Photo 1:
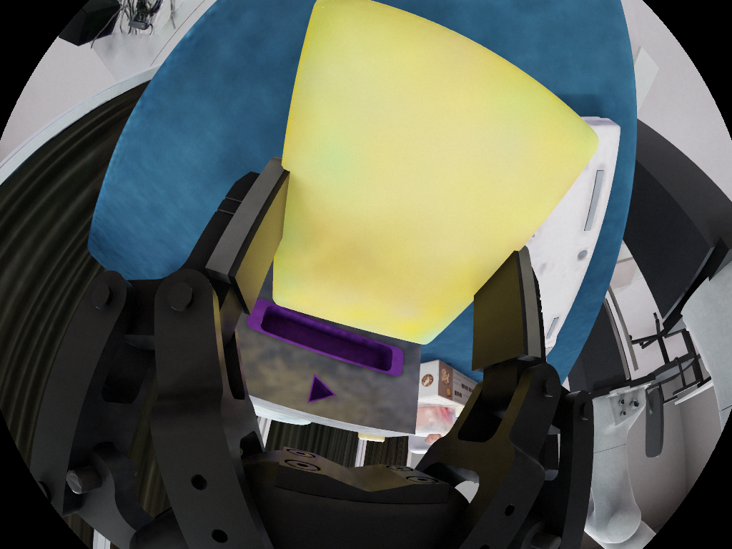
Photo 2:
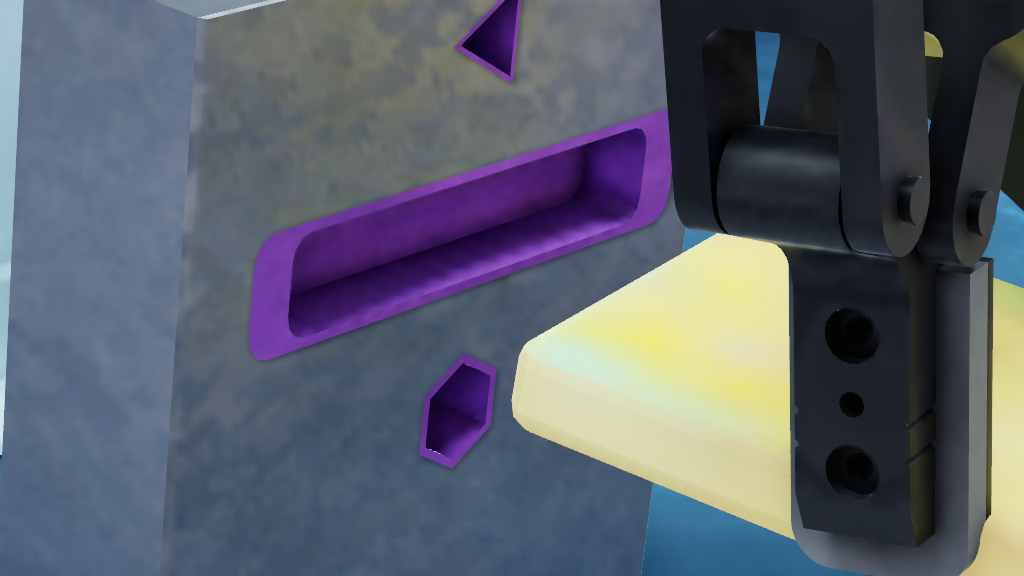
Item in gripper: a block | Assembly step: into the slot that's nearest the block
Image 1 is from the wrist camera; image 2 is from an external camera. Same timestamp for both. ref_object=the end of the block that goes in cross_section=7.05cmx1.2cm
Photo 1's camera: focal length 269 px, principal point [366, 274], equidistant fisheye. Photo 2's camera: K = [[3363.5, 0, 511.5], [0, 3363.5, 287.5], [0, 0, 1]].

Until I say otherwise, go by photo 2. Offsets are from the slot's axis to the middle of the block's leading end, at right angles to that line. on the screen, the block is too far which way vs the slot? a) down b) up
a

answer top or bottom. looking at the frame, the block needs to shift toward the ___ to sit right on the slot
top

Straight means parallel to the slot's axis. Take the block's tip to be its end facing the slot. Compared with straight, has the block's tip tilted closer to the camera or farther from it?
Closer to the camera.

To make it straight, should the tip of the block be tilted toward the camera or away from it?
The tip should be tilted 9° away from the camera.
